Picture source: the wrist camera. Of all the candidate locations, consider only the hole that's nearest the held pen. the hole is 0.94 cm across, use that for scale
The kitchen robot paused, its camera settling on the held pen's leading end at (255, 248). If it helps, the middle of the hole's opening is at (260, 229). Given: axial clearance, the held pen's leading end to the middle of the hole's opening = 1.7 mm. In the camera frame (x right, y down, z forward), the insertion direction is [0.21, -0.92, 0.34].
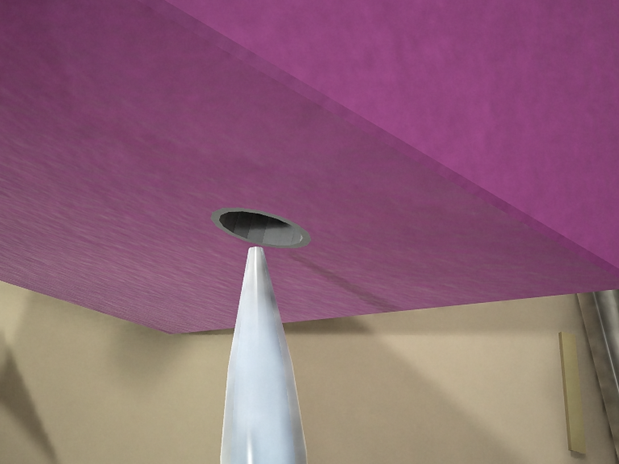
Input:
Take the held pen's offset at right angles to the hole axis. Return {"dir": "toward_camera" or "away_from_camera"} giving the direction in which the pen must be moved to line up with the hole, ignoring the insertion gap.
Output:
{"dir": "toward_camera"}
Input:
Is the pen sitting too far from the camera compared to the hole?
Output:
Yes
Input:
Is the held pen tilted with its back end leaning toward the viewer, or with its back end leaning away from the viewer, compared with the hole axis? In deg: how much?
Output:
0 degrees
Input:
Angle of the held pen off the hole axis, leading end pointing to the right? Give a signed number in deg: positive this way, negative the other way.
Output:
-16
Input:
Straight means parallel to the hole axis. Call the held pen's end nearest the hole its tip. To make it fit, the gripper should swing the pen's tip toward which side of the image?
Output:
Right
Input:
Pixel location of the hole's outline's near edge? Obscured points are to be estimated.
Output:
(264, 214)
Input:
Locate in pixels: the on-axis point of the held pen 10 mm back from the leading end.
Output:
(259, 337)
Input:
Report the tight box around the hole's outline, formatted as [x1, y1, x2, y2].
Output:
[219, 211, 302, 245]
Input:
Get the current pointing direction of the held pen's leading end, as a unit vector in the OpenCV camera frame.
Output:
[-0.06, -0.95, 0.30]
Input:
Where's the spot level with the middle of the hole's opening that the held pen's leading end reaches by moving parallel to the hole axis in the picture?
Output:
(259, 235)
